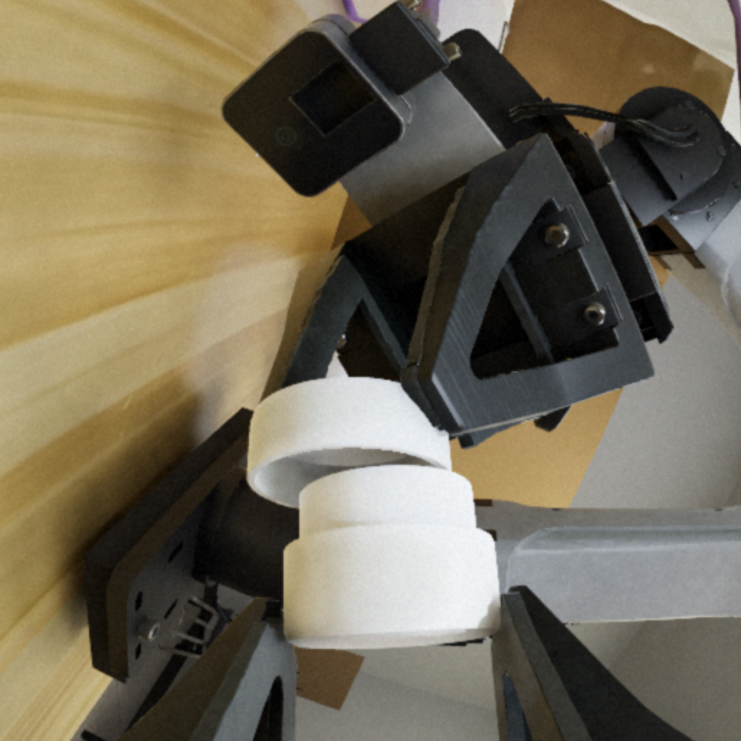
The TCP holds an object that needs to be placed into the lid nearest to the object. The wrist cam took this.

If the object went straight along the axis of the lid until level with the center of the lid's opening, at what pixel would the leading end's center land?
[385, 489]

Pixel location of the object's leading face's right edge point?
[470, 493]

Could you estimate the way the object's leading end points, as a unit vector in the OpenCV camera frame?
[-0.05, -0.91, 0.41]

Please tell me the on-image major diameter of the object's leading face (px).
173 px

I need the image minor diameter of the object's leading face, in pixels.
55 px

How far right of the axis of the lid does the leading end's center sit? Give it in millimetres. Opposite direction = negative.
6.0

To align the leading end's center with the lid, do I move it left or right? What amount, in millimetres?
left, 6.0 mm

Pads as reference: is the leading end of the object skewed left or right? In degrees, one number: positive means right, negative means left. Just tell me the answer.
0

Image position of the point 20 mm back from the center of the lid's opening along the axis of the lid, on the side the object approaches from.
[351, 607]

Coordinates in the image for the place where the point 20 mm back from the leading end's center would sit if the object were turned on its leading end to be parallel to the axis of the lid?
[390, 617]

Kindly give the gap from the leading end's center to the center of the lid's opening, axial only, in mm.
1.5 mm

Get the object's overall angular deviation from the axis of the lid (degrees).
1°
